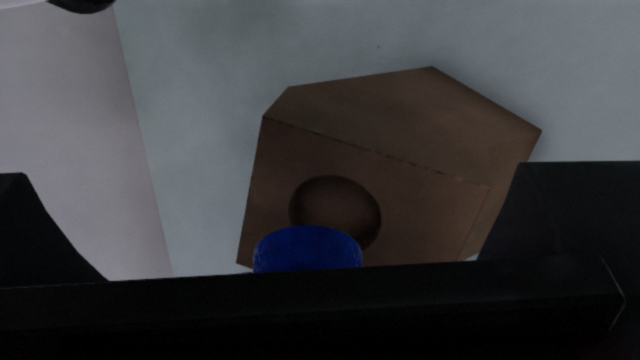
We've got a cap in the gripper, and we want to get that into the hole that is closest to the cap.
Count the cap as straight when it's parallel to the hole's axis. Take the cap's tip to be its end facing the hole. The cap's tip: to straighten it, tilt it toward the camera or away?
Away, by 15.9°.
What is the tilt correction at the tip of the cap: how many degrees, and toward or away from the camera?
15.9° away from the camera
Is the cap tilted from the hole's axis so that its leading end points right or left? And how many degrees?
Left, 18.9°
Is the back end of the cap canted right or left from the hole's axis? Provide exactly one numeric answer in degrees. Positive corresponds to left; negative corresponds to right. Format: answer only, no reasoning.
-18.9
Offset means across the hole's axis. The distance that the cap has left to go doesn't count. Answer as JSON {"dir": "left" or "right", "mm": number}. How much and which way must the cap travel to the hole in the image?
{"dir": "right", "mm": 2.9}
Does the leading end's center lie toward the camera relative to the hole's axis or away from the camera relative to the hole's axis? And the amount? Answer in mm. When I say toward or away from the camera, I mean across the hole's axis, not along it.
Toward, 8.0 mm
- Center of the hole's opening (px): (334, 217)
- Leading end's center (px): (307, 256)
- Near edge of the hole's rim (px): (349, 179)
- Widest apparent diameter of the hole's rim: 95 px
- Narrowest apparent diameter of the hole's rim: 78 px
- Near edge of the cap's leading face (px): (325, 226)
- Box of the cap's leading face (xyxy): [253, 224, 361, 283]
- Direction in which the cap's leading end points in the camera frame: [-0.01, -0.76, 0.65]
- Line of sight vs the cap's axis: 57.6°
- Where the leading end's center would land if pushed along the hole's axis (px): (333, 195)
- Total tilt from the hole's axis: 24.5°
